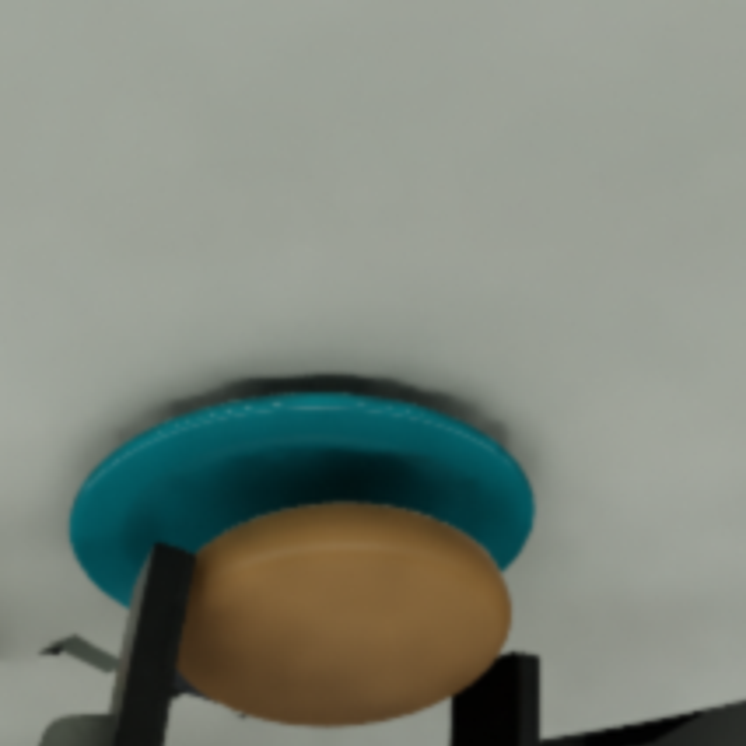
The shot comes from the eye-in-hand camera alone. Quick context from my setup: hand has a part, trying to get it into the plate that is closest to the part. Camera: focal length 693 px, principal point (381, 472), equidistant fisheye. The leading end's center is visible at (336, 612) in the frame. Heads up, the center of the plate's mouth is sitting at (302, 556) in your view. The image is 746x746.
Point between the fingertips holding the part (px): (346, 604)
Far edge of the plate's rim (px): (312, 635)
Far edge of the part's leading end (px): (340, 691)
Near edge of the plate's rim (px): (288, 421)
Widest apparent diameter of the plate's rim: 420 px
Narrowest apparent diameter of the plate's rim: 212 px
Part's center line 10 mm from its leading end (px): (339, 656)
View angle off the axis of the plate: 61°
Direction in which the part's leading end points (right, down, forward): [-0.10, -0.68, 0.72]
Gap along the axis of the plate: 17 mm
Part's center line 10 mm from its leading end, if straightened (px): (341, 660)
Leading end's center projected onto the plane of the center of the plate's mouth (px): (330, 537)
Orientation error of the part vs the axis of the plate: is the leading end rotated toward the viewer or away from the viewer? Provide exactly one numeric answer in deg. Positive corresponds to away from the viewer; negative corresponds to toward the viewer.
11
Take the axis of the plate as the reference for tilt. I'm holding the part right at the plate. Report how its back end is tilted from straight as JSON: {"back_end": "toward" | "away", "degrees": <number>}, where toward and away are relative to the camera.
{"back_end": "toward", "degrees": 11}
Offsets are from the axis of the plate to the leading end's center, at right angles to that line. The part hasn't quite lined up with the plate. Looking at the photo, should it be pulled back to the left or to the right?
It should be pulled back to the left.
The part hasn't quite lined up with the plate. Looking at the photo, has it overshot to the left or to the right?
It has overshot to the right.
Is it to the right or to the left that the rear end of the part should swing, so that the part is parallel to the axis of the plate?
Right
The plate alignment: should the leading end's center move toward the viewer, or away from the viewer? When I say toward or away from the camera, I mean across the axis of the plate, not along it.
Away
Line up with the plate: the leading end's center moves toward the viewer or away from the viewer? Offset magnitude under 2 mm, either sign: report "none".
Away
